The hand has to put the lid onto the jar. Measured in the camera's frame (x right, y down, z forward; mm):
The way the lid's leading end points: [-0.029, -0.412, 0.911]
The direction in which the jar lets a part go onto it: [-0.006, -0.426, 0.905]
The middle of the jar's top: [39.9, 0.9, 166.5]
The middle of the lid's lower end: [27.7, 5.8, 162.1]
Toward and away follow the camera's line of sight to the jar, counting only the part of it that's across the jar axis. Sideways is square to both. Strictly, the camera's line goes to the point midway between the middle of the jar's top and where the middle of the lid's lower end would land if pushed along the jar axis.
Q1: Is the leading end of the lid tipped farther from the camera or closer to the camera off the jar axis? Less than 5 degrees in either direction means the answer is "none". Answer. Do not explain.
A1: none
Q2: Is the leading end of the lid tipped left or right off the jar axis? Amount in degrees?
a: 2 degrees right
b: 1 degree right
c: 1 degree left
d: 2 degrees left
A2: d
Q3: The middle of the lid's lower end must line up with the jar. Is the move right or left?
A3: right
